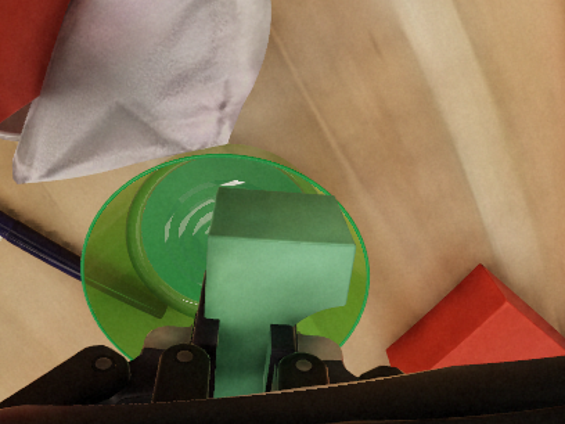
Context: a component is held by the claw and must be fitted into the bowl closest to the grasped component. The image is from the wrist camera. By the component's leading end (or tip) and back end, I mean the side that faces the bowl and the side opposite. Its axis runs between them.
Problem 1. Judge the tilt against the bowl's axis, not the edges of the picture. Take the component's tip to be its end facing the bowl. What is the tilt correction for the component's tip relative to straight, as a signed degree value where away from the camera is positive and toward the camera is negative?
-4°
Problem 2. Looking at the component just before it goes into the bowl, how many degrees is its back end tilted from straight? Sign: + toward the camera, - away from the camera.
+4°
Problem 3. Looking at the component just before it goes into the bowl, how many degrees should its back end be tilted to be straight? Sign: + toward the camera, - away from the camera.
-4°
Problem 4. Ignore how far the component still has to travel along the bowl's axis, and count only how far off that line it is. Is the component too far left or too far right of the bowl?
right
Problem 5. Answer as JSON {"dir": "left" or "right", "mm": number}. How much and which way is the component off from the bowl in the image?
{"dir": "right", "mm": 16.0}
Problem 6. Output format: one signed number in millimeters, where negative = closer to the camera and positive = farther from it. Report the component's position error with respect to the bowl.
-19.0
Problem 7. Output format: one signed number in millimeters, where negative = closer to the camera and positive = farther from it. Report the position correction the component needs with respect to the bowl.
19.0
